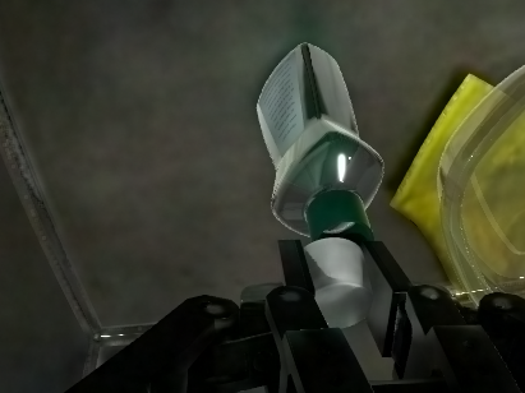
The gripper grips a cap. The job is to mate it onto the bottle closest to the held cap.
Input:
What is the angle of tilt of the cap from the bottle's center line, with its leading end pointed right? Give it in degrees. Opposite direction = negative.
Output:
+2
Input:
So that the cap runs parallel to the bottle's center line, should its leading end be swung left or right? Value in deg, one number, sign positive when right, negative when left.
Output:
-2
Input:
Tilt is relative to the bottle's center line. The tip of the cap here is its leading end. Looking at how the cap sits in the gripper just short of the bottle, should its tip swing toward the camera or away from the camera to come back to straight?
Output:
Its tip should swing 4° away from the camera.
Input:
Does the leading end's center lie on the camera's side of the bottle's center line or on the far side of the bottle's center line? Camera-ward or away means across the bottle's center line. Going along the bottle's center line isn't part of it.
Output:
far side
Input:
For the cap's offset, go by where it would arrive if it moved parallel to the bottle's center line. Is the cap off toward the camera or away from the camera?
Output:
away from the camera
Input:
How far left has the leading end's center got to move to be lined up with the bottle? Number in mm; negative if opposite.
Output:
-6.2
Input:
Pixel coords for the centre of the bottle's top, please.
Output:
(343, 244)
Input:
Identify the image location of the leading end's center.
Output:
(328, 262)
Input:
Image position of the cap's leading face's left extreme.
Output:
(293, 270)
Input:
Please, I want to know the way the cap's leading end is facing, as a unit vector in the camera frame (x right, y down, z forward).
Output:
[-0.04, -0.69, 0.72]
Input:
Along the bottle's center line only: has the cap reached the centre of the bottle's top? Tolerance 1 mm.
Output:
no
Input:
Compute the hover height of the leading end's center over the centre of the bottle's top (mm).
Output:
4.4 mm
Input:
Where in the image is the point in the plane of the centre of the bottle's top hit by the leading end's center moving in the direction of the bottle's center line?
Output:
(326, 253)
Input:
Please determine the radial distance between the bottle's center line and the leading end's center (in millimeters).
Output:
6.5 mm
